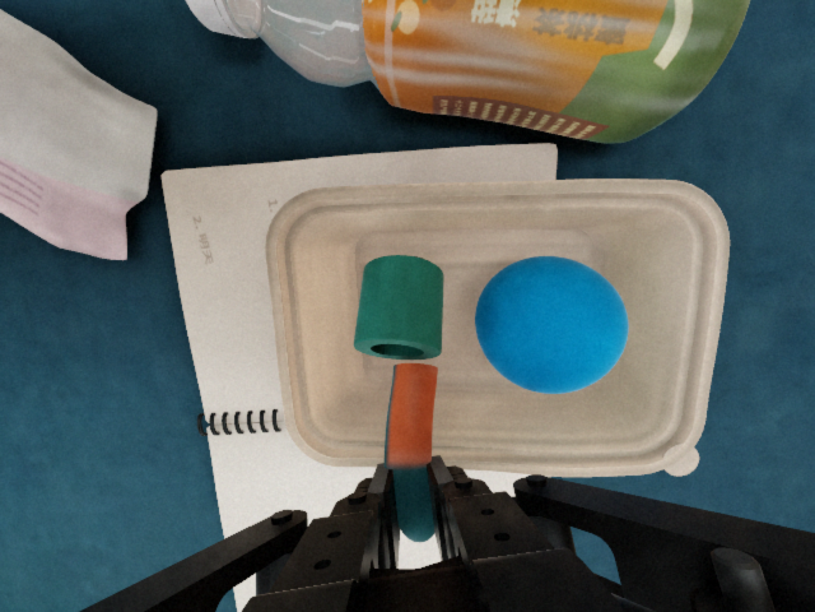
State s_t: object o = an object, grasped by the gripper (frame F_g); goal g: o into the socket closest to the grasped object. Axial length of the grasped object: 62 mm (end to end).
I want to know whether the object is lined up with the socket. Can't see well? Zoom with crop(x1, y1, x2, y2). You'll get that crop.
crop(240, 300, 550, 610)
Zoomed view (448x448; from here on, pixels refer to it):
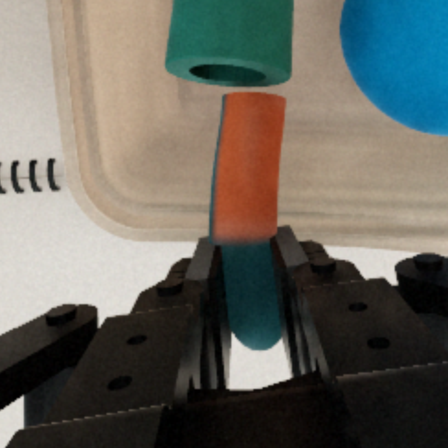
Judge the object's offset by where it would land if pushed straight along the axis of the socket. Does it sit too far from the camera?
Yes.
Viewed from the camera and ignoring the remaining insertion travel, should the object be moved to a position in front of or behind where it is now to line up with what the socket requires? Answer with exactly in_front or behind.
in_front
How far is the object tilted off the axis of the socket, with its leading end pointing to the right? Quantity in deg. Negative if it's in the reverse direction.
-1
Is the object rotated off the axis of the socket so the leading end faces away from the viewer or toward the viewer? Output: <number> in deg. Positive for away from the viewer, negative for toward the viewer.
-1
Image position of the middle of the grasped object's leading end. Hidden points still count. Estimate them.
(254, 97)
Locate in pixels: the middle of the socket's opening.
(227, 74)
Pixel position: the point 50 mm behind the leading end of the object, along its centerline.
(245, 293)
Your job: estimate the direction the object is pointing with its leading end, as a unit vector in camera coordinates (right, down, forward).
[0.06, -0.94, 0.34]
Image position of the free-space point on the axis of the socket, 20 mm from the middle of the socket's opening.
(221, 151)
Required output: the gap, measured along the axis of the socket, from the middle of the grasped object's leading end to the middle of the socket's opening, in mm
3.3 mm
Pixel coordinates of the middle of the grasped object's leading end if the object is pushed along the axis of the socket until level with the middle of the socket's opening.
(255, 85)
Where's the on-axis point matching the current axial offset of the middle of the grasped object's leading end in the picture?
(226, 86)
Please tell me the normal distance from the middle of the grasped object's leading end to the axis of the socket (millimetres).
15.1 mm
